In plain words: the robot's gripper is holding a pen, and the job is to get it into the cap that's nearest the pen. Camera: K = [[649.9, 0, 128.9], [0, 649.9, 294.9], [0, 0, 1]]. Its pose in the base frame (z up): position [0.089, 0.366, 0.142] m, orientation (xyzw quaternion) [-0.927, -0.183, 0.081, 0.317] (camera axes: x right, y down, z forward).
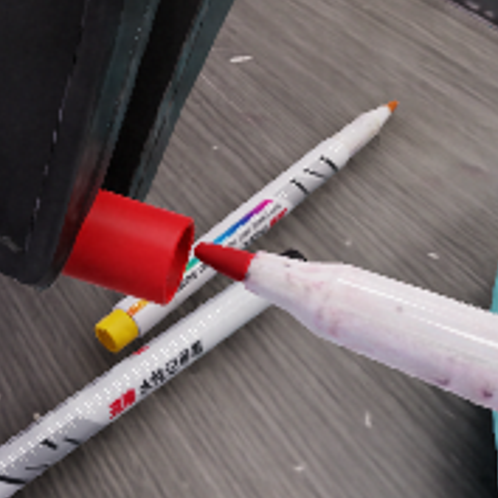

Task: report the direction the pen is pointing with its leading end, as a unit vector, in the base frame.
[-0.99, 0.14, -0.03]

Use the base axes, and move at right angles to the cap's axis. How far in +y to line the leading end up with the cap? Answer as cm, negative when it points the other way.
-0.1

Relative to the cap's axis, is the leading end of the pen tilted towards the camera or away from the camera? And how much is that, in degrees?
8° away

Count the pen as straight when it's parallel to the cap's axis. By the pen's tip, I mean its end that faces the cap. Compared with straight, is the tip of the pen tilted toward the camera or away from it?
The tip is tilted 8° away from the camera.

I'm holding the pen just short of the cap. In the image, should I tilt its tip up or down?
Down

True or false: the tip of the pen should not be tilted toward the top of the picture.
True

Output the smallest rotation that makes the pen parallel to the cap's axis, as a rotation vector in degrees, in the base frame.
[0, 4, 8]

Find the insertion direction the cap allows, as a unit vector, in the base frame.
[-1.00, 0.00, 0.03]
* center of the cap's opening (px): (179, 263)
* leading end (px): (194, 248)
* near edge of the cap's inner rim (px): (172, 261)
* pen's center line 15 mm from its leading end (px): (321, 296)
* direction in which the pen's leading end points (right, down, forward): [-0.86, -0.36, 0.37]
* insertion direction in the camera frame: [-0.92, -0.31, 0.24]
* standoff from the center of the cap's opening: 0.1 cm
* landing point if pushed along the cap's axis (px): (183, 244)
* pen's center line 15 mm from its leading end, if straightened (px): (325, 288)
